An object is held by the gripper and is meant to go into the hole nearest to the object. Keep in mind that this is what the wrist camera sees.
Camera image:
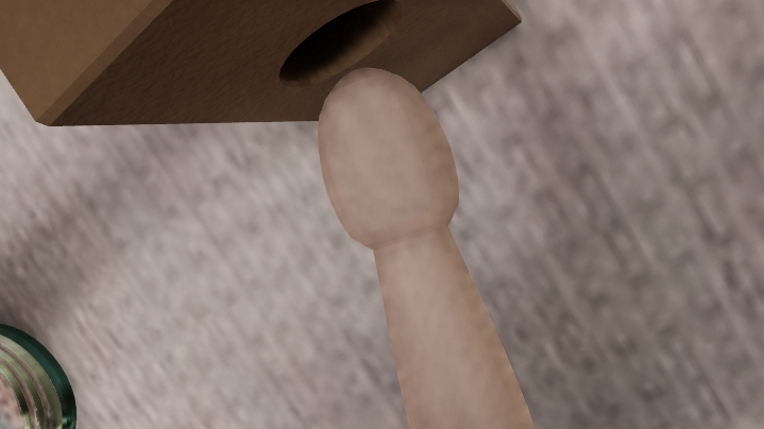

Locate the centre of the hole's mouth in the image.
[341, 46]

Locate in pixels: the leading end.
[357, 73]

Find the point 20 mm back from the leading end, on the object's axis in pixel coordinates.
[415, 254]

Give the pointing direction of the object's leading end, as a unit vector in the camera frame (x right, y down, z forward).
[-0.30, -0.94, -0.15]

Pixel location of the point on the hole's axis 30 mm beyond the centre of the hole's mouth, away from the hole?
[477, 285]

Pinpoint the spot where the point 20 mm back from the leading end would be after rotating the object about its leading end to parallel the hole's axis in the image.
[451, 238]

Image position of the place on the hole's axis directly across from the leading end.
[359, 77]

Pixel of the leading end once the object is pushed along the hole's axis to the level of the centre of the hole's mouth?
[339, 41]

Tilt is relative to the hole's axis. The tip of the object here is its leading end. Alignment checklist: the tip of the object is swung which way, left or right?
right

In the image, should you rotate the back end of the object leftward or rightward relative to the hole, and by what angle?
Rightward, 12°

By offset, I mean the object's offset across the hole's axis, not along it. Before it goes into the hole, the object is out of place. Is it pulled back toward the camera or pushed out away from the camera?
Pulled back

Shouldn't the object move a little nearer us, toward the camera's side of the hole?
No
